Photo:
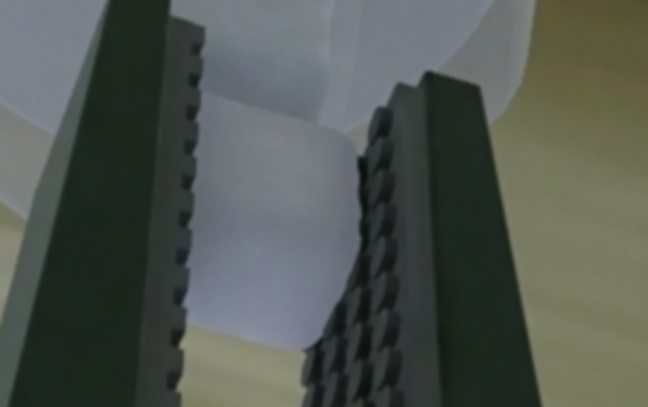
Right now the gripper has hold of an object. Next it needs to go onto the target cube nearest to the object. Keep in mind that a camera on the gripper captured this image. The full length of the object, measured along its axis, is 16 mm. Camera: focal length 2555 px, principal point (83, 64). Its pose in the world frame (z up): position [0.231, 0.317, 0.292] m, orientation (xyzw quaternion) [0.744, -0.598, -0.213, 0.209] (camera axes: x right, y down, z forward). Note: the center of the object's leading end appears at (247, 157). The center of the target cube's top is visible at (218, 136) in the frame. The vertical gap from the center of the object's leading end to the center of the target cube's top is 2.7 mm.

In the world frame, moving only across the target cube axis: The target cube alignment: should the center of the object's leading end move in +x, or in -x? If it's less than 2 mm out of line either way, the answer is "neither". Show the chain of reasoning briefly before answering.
Move right ≈ -2.4 mm, along [0.20, -0.98, 0.00]
Move away from the camera ≈ -0.1 mm, along [-0.98, -0.20, 0.00]
x: -2.4 × 0.2 + -0.1 × -0.98 = -0.4 mm
Final answer: neither
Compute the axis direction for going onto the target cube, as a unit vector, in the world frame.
[0.00, 0.00, -1.00]
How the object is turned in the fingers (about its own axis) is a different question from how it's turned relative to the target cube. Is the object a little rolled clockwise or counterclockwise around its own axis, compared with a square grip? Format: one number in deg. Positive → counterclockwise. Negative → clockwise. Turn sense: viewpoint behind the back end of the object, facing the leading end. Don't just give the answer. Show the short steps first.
Across its leading end, its midline runs from (156, 131) to (337, 182)
Square in the fingers, that would run from (156, 131) to (337, 183)
So it's rolled about 1° counterclockwise
Final answer: 1
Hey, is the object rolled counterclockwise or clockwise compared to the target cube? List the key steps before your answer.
Across its leading end, its midline runs from (156, 131) to (337, 182)
Matched to the target cube, that would run from (154, 138) to (340, 176)
So it's rolled about 5° clockwise
Final answer: Clockwise
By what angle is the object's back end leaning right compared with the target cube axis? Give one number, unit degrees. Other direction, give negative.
0
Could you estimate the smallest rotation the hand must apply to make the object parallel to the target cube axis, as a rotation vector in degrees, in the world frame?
[0, 1, 0]
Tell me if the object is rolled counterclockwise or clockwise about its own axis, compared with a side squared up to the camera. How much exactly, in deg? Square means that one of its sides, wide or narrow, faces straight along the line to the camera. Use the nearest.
Clockwise, 17°
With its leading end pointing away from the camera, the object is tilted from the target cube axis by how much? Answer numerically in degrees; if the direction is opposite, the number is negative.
-1
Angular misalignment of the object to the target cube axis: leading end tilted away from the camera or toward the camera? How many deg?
Toward, 1°
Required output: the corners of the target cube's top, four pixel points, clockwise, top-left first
(149, 44), (329, 81), (285, 224), (112, 189)
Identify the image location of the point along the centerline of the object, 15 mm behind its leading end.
(242, 275)
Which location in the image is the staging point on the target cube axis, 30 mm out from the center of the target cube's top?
(209, 378)
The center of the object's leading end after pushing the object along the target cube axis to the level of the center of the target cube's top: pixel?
(247, 138)
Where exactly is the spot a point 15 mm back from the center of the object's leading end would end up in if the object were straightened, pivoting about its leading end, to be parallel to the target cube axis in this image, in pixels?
(244, 273)
